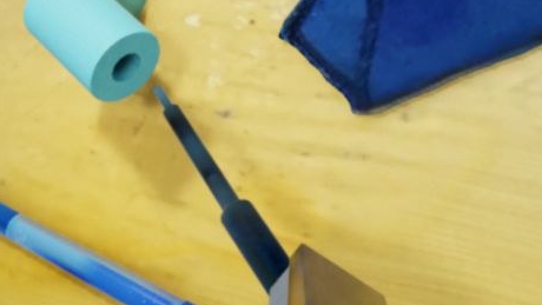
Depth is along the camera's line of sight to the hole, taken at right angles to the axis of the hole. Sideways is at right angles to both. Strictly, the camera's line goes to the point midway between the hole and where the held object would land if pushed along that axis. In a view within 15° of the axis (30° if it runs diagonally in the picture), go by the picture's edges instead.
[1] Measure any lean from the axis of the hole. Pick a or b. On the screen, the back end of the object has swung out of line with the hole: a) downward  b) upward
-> a

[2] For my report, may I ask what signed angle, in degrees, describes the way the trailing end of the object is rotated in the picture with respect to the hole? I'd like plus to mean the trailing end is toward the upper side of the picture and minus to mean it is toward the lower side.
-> -10°

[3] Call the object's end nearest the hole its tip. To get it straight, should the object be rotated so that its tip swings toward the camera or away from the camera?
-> Toward the camera

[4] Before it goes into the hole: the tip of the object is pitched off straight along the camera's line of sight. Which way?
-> Away from the lens

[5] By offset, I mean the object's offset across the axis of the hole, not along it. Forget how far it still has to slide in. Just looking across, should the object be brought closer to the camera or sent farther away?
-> farther away

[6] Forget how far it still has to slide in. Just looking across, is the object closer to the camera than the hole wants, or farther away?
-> closer

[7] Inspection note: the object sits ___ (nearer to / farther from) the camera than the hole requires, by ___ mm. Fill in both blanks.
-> Nearer to, 1.3 mm

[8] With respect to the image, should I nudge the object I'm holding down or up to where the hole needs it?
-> down
